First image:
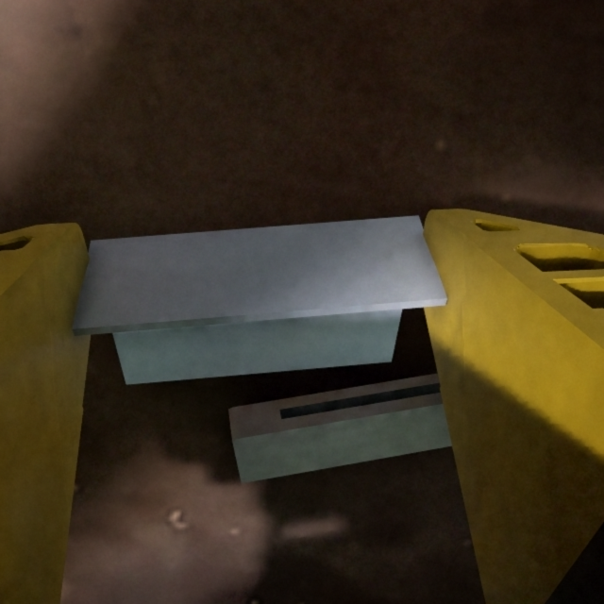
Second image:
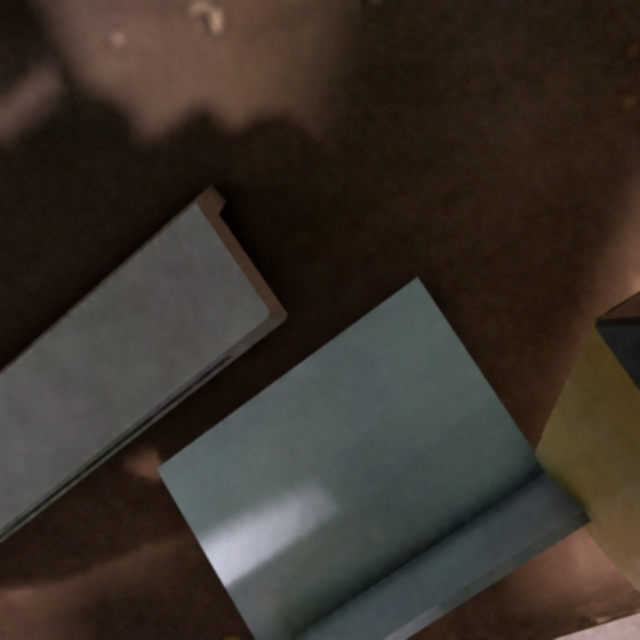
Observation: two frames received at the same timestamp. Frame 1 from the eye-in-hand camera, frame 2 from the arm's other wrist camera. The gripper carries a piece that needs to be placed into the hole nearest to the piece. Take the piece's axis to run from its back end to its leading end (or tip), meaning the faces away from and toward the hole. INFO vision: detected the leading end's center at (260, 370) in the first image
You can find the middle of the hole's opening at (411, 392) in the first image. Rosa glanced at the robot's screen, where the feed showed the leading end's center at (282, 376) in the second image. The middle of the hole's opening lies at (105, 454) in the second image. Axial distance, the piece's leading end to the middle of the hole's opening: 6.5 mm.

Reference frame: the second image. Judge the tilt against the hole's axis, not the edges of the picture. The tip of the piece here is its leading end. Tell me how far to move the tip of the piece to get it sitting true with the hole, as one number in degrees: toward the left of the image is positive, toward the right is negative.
-2°

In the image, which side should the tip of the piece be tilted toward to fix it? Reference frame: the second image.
Right

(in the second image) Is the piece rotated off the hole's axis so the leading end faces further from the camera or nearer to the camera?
nearer

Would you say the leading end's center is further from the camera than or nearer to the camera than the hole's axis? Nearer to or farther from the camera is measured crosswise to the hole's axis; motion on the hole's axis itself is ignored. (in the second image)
nearer

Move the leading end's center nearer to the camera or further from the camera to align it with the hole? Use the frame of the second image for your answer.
further
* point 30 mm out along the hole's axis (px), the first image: (431, 306)
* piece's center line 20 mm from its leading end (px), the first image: (252, 304)
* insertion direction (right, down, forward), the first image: [0.01, 0.63, 0.78]
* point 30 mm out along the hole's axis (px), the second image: (196, 614)
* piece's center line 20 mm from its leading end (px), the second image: (352, 475)
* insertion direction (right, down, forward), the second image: [-0.56, -0.80, 0.20]
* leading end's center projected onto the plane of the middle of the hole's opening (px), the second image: (262, 345)
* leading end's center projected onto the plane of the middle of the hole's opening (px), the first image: (262, 386)
